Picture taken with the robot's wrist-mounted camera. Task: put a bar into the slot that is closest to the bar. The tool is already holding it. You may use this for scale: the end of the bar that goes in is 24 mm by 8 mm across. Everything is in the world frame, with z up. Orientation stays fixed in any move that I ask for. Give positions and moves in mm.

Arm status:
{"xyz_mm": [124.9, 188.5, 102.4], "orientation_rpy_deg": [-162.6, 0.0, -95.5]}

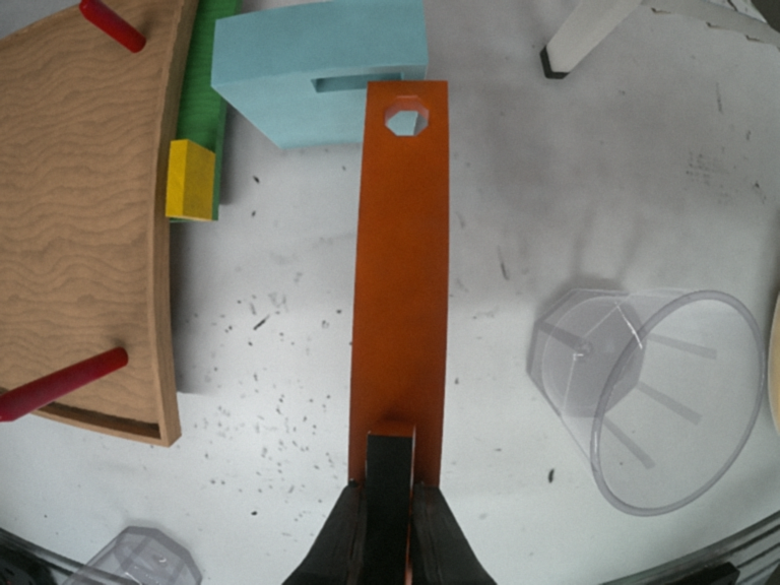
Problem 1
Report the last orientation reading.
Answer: [-162.6, 0.0, -95.5]
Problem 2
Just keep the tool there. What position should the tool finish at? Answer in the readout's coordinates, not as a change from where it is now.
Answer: [124.9, 188.5, 102.4]
